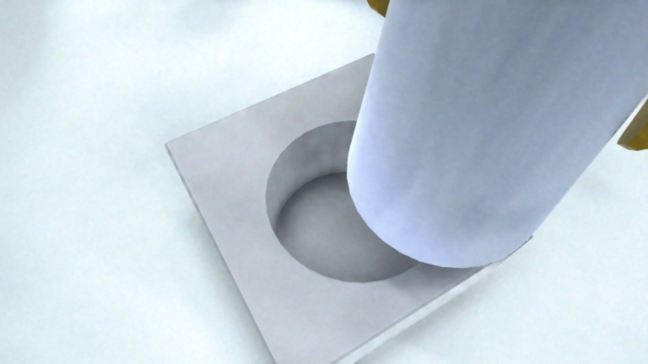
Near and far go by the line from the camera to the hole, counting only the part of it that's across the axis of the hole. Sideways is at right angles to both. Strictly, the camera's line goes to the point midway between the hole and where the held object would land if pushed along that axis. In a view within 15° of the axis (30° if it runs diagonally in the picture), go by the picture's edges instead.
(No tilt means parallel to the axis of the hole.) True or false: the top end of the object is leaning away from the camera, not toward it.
True
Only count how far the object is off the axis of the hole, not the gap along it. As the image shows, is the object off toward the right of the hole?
Yes
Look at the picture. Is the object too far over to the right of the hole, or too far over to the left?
right
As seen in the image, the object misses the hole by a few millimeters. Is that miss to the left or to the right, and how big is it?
To the right, 24.0 mm
